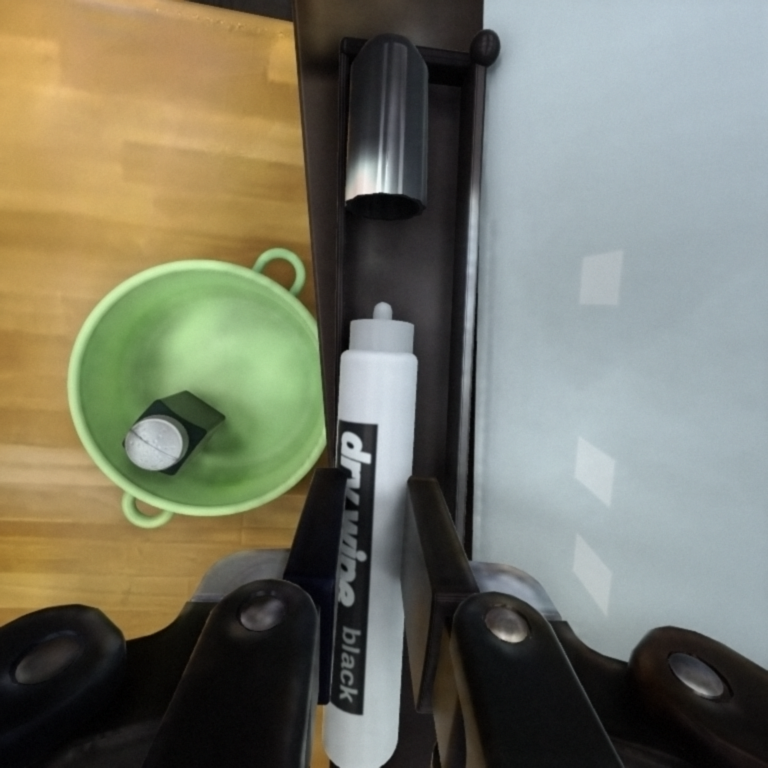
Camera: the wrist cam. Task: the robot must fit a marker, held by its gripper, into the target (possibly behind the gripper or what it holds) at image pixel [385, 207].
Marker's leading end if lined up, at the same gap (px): [382, 302]
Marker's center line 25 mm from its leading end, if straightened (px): [380, 410]
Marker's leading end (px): [383, 302]
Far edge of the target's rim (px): [384, 218]
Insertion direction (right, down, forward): [0.03, -0.99, -0.10]
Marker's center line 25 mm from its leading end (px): [377, 411]
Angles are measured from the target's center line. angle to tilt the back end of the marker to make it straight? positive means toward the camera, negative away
-4.9°
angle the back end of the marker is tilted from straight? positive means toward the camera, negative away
+4.9°
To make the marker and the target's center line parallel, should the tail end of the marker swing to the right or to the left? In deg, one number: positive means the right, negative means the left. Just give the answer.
1.2
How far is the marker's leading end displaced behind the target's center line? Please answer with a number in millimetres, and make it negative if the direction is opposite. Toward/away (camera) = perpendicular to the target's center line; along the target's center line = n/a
-1.8
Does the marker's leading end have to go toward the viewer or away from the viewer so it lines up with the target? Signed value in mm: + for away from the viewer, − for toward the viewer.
1.8
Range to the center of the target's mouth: 9.8 cm
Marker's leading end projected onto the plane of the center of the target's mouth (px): [386, 205]
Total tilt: 5.1 deg
